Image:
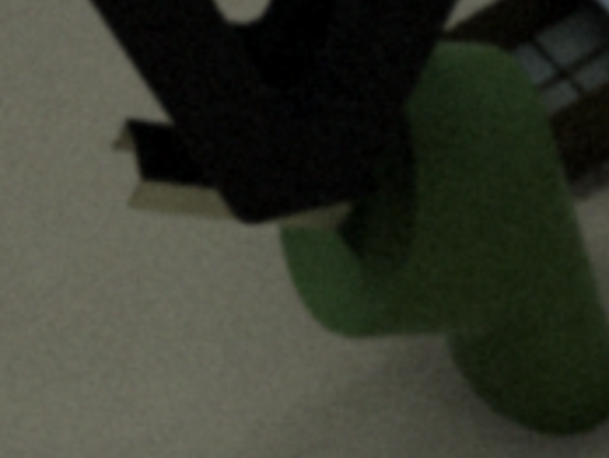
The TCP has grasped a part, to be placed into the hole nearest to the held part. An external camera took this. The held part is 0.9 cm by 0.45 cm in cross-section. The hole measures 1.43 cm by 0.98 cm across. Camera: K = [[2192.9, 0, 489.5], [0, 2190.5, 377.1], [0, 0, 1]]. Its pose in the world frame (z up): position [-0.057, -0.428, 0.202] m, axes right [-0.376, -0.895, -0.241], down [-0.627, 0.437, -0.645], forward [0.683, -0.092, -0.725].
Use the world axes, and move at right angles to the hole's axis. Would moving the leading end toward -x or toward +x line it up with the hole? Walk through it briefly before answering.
Move toward the bottom of the picture ≈ 0.2 mm, along [-0.57, 0.43, -0.71]
Move away from the viewer ≈ 2.9 mm, along [0.82, 0.37, -0.43]
x: 0.2 × -0.57 + 2.9 × 0.82 = 2.3 mm
=> +x

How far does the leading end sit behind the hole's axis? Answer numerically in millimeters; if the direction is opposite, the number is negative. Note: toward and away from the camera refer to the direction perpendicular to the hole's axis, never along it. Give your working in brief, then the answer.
Leading end at (334, 188), hole at (342, 189)
Gap along the axis ≈ 2.6 mm
Pushed straight in, it lands at (355, 188)
Its miss has a component of 12.5 px toward the viewer
Scale that way ≈ 4.24 px/mm
Offset = 12.5 / 4.24 = 2.9 mm
=> -2.9

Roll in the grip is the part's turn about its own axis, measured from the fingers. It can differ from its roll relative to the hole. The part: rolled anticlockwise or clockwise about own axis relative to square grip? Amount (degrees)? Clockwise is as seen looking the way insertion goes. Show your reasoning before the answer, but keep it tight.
Across its leading end, its midline runs from (326, 201) to (342, 174)
Square in the fingers, that would run from (327, 204) to (341, 171)
So it's rolled about 14° clockwise
=> 14° clockwise

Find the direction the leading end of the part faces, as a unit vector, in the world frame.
[0.01, -0.78, -0.63]

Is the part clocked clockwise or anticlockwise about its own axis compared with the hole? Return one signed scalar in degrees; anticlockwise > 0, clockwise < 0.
-17

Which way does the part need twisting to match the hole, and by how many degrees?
Counterclockwise, 17°

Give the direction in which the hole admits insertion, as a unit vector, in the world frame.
[0.08, -0.83, -0.56]

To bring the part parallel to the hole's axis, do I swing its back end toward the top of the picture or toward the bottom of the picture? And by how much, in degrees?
6° down
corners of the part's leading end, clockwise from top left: (332, 145), (352, 204), (336, 231), (316, 171)
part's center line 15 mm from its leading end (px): (213, 173)
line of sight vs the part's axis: 62°
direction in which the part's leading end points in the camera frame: [0.84, 0.06, 0.53]
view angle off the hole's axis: 61°
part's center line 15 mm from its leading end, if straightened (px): (212, 188)
